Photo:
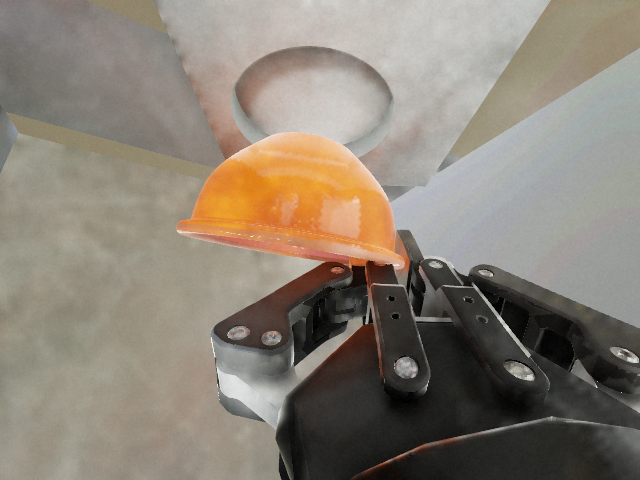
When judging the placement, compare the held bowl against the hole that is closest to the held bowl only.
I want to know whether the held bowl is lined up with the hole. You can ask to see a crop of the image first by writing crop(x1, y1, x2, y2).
crop(100, 0, 470, 370)
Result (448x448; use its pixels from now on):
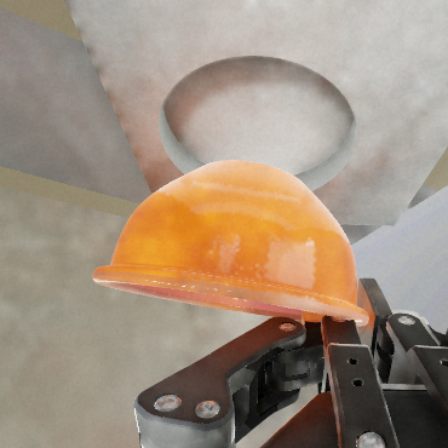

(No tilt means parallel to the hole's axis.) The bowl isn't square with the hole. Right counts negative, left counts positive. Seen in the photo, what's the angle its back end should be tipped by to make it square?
-6°

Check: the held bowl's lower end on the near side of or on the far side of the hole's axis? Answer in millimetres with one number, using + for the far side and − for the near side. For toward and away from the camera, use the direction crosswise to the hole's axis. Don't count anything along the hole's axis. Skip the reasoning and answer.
+11

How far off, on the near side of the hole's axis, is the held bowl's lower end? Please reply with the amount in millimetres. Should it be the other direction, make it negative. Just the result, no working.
-11

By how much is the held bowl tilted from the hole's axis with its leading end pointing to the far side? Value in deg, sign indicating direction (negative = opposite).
-15

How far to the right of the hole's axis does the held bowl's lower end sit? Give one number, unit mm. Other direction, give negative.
-1

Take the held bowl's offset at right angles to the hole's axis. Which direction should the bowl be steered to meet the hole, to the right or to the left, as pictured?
It should be steered to the right.

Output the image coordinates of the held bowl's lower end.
(253, 185)

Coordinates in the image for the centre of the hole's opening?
(257, 145)

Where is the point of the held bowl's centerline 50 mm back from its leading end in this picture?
(234, 299)

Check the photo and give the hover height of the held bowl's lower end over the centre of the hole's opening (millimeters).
12 mm

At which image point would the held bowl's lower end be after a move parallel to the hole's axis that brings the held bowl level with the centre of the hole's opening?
(254, 162)
